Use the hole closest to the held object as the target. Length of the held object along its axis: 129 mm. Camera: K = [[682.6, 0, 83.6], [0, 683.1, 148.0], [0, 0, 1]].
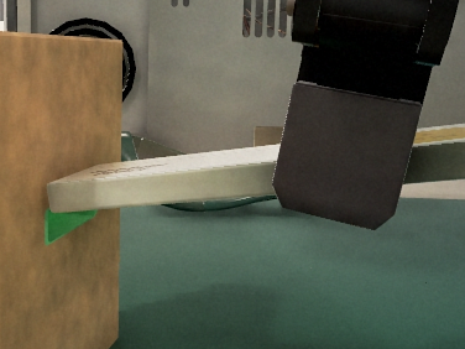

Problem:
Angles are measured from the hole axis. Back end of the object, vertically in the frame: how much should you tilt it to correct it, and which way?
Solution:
9°, down

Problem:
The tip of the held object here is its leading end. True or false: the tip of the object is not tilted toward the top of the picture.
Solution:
True

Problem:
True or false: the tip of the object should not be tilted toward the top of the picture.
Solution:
False

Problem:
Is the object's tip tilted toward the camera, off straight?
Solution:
No.

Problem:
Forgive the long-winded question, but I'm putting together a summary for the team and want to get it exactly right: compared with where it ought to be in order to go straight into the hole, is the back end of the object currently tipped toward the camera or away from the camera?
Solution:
Toward

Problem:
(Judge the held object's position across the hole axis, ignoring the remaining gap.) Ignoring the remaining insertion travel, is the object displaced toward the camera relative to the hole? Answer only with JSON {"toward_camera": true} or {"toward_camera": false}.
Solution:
{"toward_camera": true}

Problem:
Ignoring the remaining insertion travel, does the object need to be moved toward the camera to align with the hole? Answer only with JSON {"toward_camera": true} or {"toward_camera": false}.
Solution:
{"toward_camera": false}

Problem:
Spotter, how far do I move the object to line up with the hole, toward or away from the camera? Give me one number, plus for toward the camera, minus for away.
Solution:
-7 mm

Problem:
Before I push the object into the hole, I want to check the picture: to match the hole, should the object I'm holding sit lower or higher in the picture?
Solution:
lower
